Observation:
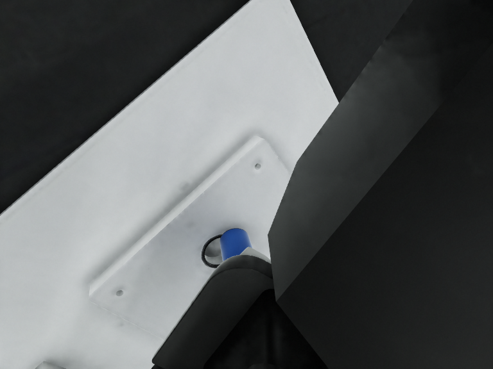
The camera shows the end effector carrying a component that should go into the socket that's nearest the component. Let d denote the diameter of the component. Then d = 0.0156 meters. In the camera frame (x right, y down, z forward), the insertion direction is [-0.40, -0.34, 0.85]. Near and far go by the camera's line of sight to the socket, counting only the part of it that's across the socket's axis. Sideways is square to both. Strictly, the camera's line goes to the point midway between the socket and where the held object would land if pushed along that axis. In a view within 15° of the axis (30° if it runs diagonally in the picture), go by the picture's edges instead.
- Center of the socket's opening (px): (220, 251)
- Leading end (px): (234, 240)
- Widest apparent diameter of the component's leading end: 30 px
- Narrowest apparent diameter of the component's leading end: 24 px
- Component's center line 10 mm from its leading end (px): (237, 252)
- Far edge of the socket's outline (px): (227, 261)
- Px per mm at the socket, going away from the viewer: 1.5
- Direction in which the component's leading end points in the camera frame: [-0.19, -0.44, 0.88]
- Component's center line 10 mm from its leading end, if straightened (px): (241, 250)
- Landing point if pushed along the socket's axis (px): (232, 237)
